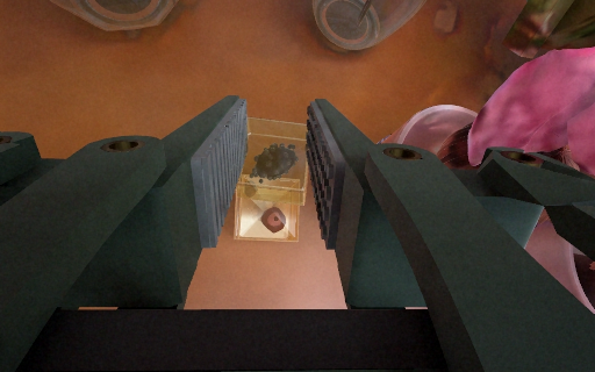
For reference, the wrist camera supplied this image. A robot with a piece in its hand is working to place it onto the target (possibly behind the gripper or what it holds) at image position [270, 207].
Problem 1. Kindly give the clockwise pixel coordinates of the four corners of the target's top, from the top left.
(241, 173), (300, 178), (298, 242), (236, 240)
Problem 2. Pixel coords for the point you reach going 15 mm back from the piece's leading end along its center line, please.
(274, 152)
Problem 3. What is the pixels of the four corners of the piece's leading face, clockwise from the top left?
(248, 132), (311, 140), (304, 206), (235, 197)
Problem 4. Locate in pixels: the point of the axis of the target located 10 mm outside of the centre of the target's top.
(273, 205)
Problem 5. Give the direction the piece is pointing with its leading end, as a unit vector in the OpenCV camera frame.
[-0.06, 0.34, 0.94]
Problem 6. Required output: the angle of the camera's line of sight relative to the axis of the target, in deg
12 degrees
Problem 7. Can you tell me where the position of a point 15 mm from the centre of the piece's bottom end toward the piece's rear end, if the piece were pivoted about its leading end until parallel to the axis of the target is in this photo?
(282, 158)
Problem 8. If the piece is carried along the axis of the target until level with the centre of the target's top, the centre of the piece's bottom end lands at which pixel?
(269, 176)
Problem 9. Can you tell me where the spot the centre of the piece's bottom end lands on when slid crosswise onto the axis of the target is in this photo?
(276, 203)
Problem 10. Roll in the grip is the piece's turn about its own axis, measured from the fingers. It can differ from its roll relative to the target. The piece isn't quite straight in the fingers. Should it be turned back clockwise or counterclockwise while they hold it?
It should be turned back counterclockwise, 6 degrees.
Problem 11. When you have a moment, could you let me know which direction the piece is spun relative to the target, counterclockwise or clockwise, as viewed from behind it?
Clockwise
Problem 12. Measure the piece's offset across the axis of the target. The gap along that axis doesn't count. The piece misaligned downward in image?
No
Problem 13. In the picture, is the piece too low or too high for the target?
It's too high in the picture.
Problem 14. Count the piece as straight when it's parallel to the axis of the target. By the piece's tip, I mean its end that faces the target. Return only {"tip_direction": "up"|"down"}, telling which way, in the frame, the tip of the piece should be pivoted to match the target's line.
{"tip_direction": "up"}
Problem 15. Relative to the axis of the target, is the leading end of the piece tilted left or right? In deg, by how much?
right, 11 degrees
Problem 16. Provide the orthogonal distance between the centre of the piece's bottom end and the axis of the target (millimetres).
15.6 mm
